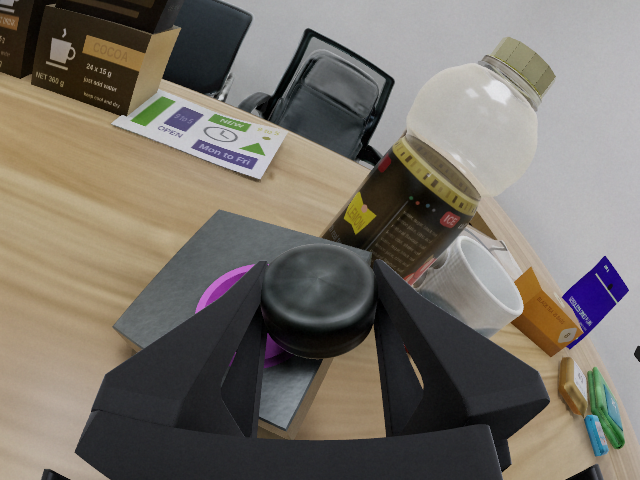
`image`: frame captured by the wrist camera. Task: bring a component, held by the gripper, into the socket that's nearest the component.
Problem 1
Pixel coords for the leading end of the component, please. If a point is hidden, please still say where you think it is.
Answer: (318, 311)
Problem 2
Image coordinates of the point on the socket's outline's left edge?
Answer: (202, 320)
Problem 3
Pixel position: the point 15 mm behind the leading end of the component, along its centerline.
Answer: (318, 284)
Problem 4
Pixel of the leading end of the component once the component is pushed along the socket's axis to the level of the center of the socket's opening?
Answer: (319, 326)
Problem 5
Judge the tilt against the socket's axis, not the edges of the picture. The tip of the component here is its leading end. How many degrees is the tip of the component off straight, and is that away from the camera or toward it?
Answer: 4.5°, toward the camera
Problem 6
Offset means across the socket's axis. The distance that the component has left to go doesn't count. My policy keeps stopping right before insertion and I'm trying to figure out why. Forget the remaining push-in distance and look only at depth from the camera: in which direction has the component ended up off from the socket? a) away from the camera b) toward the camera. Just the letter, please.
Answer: b
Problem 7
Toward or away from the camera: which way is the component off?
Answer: Toward the camera
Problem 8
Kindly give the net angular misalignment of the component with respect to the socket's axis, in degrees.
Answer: 5.0 degrees
